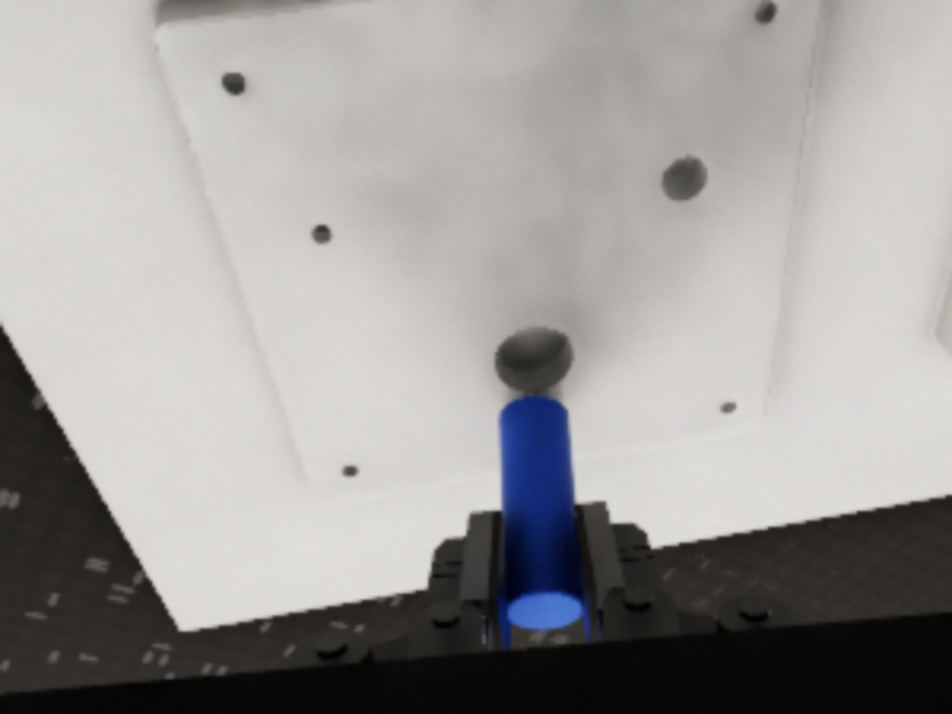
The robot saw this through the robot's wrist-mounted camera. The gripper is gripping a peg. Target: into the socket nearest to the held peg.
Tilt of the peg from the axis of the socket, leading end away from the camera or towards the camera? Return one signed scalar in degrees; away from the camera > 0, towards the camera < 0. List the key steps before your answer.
If it were straight, the peg would be seen about 43° from end-on
It's seen about 51° from end-on
Its tail end leans 51 - 43 = 8° away from the camera, so its leading end points towards the camera
=> -8
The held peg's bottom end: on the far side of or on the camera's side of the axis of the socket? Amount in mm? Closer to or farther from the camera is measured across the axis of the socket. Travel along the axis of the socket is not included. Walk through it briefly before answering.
Leading end at (533, 417), socket at (534, 360)
Gap along the axis ≈ 5.7 mm
Pushed straight in, it lands at (529, 400)
Its miss has a component of 37.9 px away from the camera
Scale that way ≈ 3.47 px/mm
Offset = 37.9 / 3.47 = 10.9 mm
=> far side, 10.9 mm
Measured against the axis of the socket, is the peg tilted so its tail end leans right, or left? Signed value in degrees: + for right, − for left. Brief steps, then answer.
Leading end at (533, 417)
30 mm back along its center line: (540, 530)
If it were straight, that would be at (558, 515)
The difference has a component of 21.5 px left
At about 4.89 px/mm, that's 21.5 / 4.89 = 4.4 mm
Its tail end leans asin(4.4 / 30) = 8° that way, so its leading end points right
=> -8
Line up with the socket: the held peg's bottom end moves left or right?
right
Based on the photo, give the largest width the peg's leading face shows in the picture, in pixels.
71 px
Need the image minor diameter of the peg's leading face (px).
45 px
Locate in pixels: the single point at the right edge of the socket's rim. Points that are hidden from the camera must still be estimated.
(573, 350)
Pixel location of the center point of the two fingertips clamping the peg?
(542, 563)
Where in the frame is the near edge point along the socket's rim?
(526, 329)
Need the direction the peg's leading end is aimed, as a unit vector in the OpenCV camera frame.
[-0.06, -0.84, 0.54]
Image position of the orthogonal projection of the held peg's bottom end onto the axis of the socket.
(538, 377)
